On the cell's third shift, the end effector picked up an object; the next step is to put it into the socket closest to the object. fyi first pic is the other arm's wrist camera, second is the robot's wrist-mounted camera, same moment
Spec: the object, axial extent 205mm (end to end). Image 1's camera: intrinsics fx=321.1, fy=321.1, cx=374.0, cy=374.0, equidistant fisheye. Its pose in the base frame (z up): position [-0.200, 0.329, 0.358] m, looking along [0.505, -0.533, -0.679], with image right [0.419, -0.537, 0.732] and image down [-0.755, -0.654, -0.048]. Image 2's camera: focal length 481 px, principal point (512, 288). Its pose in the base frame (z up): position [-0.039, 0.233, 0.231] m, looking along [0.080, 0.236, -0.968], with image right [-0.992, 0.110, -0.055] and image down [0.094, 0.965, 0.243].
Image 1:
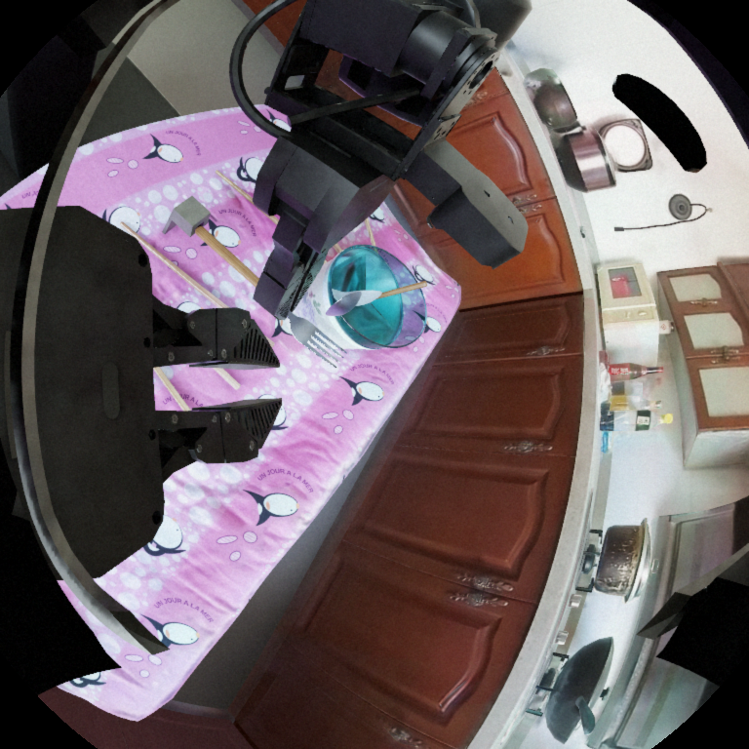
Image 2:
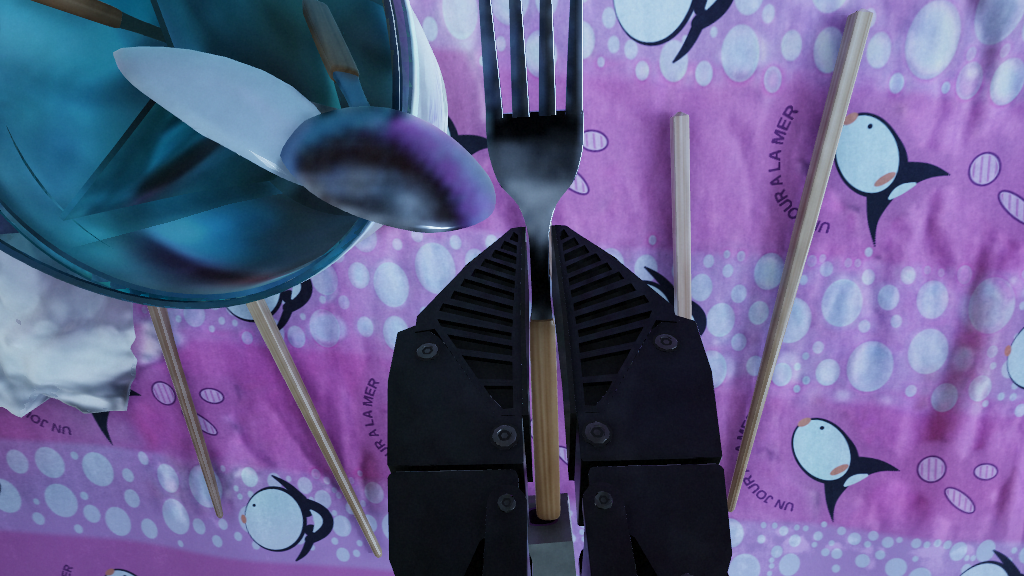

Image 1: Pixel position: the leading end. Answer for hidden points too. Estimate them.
(197, 228)

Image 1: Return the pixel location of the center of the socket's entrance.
(199, 227)

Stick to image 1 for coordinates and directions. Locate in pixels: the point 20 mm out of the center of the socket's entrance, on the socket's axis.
(212, 238)

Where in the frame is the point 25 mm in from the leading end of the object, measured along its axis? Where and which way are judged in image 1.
(213, 242)

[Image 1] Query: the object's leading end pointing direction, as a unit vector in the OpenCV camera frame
[-0.71, -0.65, -0.26]

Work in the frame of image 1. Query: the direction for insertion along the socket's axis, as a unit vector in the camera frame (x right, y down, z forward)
[-0.69, -0.63, -0.37]

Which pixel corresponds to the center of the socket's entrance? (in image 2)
(541, 516)

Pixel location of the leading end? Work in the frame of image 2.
(548, 515)

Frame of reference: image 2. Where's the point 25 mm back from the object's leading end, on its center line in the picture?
(547, 479)

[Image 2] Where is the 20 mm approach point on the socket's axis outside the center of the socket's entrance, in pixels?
(537, 483)

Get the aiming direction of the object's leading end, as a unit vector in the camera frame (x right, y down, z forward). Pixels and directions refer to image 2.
[0.06, 0.84, 0.54]

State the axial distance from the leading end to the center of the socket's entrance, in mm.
0.5 mm

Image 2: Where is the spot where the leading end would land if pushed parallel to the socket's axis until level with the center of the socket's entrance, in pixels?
(548, 516)

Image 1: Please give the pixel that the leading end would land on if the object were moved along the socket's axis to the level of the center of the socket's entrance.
(197, 228)

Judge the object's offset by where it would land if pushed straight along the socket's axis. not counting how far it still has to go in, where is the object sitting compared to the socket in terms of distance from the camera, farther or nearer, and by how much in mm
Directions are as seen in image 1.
nearer, 1.7 mm

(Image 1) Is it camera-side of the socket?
Yes.

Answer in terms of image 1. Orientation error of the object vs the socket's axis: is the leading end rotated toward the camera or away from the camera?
away

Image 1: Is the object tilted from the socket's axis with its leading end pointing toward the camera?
no

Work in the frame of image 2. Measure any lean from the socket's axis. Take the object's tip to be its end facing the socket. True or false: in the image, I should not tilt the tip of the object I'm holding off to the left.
True

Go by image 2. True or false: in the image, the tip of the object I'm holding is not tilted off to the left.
False

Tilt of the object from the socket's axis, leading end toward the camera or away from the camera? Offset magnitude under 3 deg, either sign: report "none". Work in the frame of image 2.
away

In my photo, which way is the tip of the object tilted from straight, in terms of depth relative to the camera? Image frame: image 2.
Away from the camera
